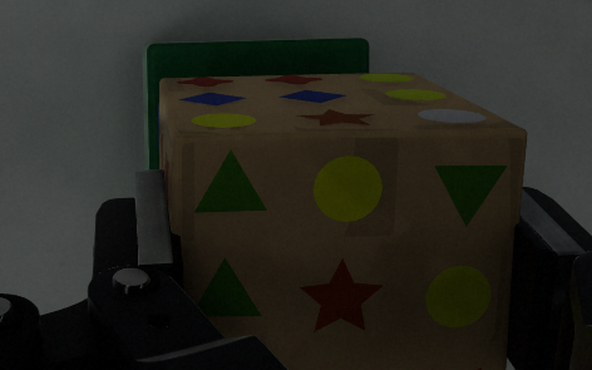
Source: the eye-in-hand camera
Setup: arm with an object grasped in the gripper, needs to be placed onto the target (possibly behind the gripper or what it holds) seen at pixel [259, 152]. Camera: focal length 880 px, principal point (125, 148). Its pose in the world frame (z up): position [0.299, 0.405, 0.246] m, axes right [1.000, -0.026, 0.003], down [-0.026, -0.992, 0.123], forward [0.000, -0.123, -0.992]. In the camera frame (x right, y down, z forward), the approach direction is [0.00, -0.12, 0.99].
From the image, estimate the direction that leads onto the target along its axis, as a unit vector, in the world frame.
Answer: [0.00, 0.00, -1.00]
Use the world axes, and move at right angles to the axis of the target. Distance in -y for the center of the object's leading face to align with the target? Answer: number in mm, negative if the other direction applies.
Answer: -9
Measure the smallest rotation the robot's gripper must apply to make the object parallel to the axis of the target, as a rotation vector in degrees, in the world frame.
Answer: [-7, 0, 0]
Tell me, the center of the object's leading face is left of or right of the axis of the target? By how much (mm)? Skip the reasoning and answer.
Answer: Right, 4 mm
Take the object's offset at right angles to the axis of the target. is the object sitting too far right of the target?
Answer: yes
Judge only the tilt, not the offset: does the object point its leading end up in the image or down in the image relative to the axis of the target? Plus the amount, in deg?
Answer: Up, 7 degrees
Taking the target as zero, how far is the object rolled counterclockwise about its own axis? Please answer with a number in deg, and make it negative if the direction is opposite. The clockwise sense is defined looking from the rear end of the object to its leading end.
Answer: -1
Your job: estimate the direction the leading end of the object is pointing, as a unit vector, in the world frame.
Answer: [0.00, 0.12, -0.99]
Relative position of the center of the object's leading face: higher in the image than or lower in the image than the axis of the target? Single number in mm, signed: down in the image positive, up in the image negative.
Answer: 8
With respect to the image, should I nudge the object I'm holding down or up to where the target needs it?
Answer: up
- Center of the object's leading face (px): (283, 197)
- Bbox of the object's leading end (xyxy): [158, 71, 414, 314]
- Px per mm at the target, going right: 4.4
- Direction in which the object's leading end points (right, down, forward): [0.00, -0.24, 0.97]
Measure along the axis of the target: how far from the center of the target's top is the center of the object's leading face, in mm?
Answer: Can't tell exactly when looking along the axis: probably 0 to 17 mm. A look from the side would help.
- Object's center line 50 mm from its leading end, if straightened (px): (339, 252)
